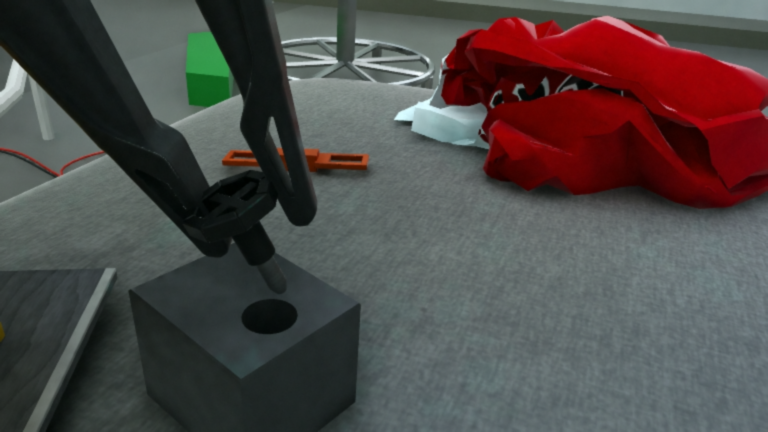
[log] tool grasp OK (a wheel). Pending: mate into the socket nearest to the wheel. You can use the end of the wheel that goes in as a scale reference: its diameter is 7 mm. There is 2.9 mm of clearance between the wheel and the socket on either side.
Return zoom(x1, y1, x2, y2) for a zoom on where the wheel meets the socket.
zoom(180, 180, 390, 390)
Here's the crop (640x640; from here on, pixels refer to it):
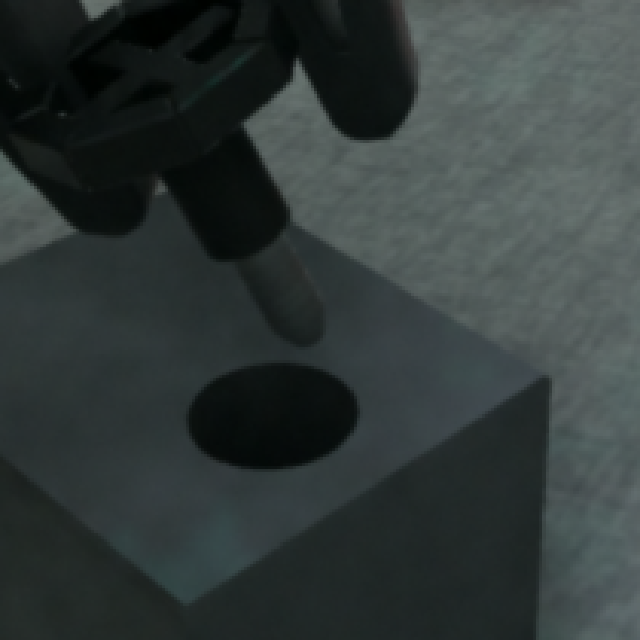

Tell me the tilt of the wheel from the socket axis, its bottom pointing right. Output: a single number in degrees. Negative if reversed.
+23.4

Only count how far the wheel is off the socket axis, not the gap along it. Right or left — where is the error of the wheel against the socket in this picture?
Right

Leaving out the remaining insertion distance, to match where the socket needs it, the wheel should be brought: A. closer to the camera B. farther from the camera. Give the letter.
A

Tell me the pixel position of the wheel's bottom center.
(311, 338)

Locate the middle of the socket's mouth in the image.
(273, 414)

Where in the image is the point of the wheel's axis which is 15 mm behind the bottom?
(225, 191)

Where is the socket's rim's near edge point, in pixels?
(274, 470)

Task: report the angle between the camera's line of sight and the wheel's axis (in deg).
56.5

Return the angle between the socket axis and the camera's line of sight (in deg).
51.0

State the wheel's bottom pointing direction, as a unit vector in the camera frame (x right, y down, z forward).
[0.33, 0.79, 0.52]

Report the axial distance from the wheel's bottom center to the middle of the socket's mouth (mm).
3.3

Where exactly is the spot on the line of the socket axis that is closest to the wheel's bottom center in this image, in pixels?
(272, 380)

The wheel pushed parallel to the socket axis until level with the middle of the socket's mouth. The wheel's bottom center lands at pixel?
(311, 372)
